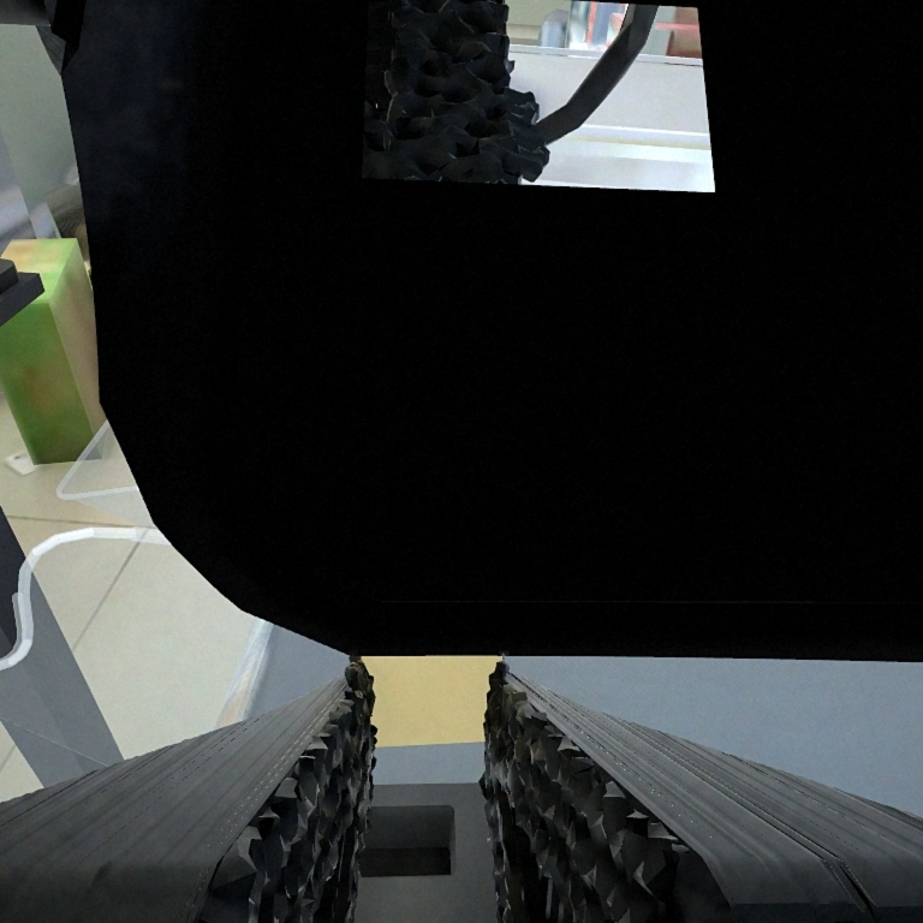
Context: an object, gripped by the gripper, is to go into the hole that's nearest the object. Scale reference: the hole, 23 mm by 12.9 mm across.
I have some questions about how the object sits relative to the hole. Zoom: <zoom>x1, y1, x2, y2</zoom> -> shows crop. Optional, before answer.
<zoom>300, 603, 620, 923</zoom>
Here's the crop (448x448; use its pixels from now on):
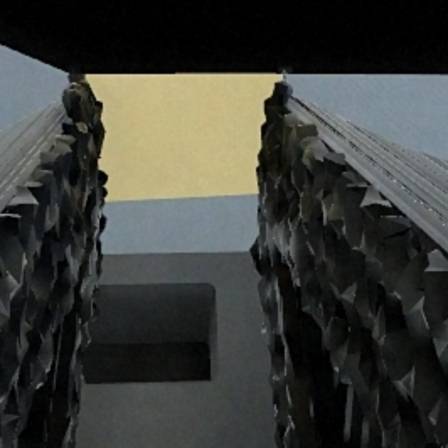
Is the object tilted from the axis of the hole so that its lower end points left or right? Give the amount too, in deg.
0°
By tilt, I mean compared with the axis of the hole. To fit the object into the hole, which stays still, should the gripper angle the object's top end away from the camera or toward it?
Angle the top end 7 degrees toward the camera.
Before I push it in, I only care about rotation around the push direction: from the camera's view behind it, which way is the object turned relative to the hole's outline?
Counterclockwise
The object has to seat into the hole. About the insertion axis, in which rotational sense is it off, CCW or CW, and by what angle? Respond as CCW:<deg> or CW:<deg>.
CCW:2
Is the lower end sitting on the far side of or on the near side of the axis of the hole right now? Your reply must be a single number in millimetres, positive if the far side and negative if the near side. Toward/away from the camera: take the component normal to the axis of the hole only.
4.4
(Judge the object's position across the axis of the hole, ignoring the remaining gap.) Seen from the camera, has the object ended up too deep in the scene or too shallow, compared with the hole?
Too deep
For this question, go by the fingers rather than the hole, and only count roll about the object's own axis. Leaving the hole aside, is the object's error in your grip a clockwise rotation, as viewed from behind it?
No
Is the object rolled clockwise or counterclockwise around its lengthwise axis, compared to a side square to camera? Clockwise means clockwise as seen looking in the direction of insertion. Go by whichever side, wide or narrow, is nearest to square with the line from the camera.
counterclockwise
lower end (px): (177, 161)
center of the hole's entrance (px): (133, 331)
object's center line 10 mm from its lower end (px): (179, 103)
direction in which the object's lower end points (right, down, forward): [-0.05, 0.86, 0.51]
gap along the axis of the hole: 34.6 mm
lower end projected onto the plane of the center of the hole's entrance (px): (172, 298)
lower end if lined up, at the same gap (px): (131, 196)
